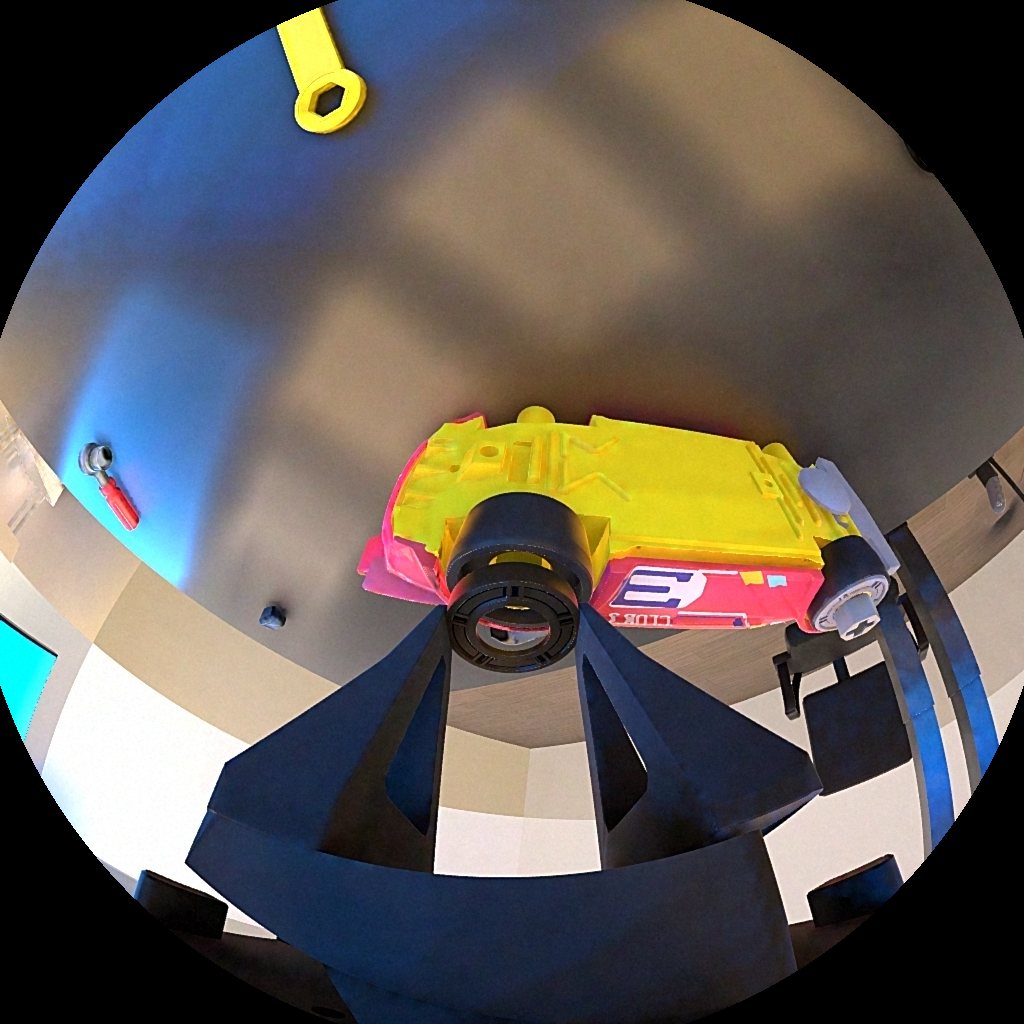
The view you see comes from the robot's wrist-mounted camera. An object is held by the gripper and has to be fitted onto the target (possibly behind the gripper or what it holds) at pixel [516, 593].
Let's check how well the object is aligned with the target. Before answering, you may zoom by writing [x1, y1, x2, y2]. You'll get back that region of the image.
[410, 540, 590, 720]
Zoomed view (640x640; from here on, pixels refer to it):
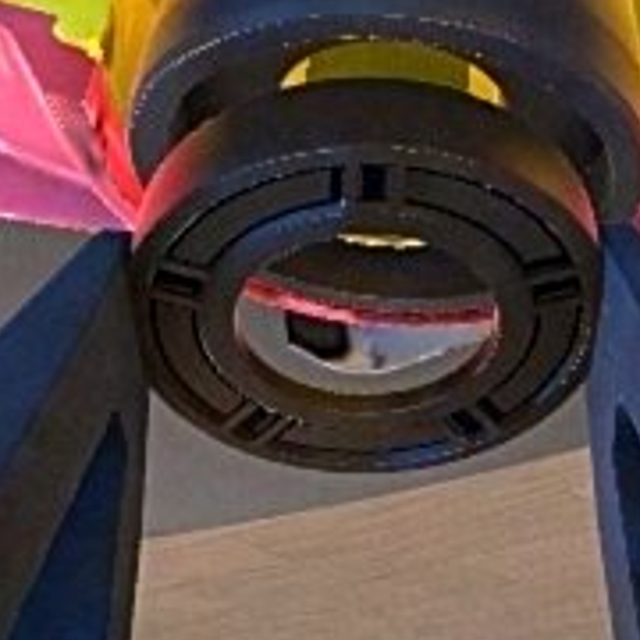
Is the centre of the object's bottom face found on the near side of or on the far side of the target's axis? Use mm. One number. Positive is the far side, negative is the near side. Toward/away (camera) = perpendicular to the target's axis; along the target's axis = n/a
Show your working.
Leading end at (365, 257), target at (380, 188)
Gap along the axis ≈ 8.4 mm
Pushed straight on, it lands at (375, 175)
Its miss has a component of 12.6 px to the near side
Scale that way ≈ 6.37 px/mm
Offset = 12.6 / 6.37 = 2.0 mm
Final answer: -2.0
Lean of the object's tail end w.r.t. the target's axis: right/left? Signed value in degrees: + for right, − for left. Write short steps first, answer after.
Leading end at (365, 257)
10 mm back along its center line: (366, 345)
If it were straight, that would be at (352, 362)
The difference has a component of 12.4 px right
At about 12.75 px/mm, that's 12.4 / 12.75 = 1.0 mm
Its tail end leans asin(1.0 / 10) = 6° that way, so its leading end points left
Final answer: 6
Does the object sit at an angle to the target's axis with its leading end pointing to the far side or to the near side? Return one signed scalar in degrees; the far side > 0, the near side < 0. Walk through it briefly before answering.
If it were straight, the object would be seen about 59° from end-on
It's seen about 45° from end-on
Its tail end leans 59 - 45 = 14° to the near side, so its leading end points to the far side
Final answer: 14
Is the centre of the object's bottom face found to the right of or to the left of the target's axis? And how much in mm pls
Left, 0.5 mm
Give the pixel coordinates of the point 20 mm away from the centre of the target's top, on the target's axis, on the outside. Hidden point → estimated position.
(355, 391)
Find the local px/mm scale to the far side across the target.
6.3
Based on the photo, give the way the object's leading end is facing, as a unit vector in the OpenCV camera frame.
[-0.01, -0.49, 0.87]
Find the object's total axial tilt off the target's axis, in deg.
16°
